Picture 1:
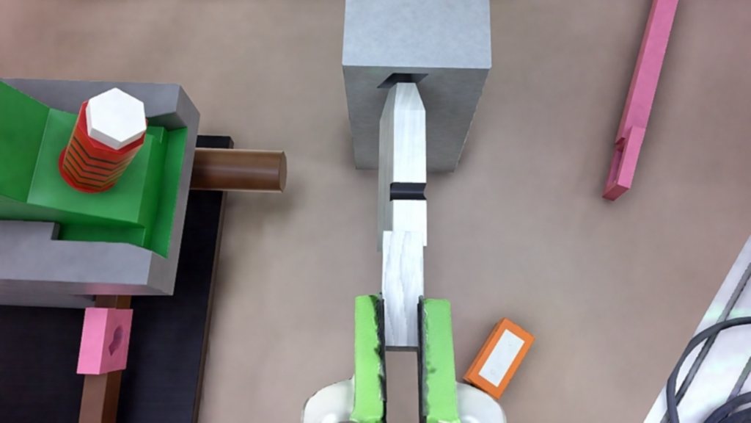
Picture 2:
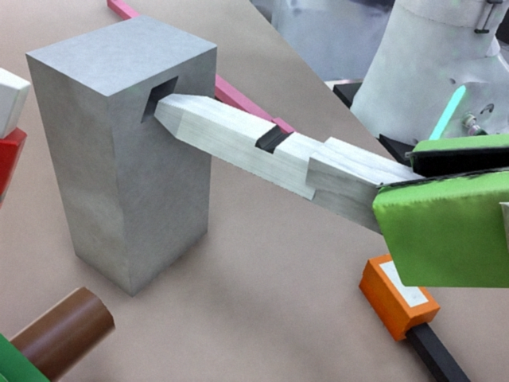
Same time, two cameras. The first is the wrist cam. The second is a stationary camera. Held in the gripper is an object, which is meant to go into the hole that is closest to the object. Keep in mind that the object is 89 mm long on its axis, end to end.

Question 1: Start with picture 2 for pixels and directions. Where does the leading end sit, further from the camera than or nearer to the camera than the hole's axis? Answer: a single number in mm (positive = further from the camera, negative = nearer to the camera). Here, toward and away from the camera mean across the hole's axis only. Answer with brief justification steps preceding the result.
Picture 2: leading end at (162, 104), hole at (159, 99)
Picture 1: leading end at (402, 85), hole at (402, 81)
Let g be the gap along the axis, d the offset away from picture 2's camera, and s the offset downward in picture 2
s ≈ 1.0 mm
In picture 2 it looks 1.4 mm out along the axis: 0.79 g + 0.61 d = 1.4
In picture 1 it looks 0.1 mm across the axis (right is positive): 0.75 d - 0.66 s = 0.1
Solving: g = 1.0 mm, d = 1.0 mm
So: 1.0

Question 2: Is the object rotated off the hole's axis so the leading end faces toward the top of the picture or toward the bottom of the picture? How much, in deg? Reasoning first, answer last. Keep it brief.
Leading end at (162, 104)
50 mm back along its center line: (298, 162)
If it were straight, that would be at (295, 171)
The difference has a component of 9.3 px toward the top of the picture
At about 3.65 px/mm, that's 9.3 / 3.65 = 2.5 mm
Its rear end leans asin(2.5 / 50) = 3° that way, so its leading end points toward the bottom of the picture
So: Down, 3 deg

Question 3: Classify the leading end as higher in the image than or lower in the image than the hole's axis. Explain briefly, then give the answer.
Leading end at (162, 104), hole at (159, 99)
Gap along the axis ≈ 0.9 mm
Pushed straight in, it lands at (160, 103)
Its miss has a component of 3.3 px toward the bottom of the picture
Scale that way ≈ 3.15 px/mm
Offset = 3.3 / 3.15 = 1.0 mm
So: Lower

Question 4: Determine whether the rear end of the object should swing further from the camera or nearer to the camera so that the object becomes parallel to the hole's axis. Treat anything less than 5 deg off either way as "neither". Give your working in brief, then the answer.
If it were straight, the object would be seen about 53° from end-on
It's seen about 51° from end-on
Its rear end leans 53 - 51 = 2° nearer to the camera, so its leading end points further from the camera
So: neither
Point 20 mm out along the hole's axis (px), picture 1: (400, 134)
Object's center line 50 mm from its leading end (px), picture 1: (401, 222)
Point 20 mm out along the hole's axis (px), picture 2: (208, 123)
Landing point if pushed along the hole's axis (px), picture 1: (402, 83)
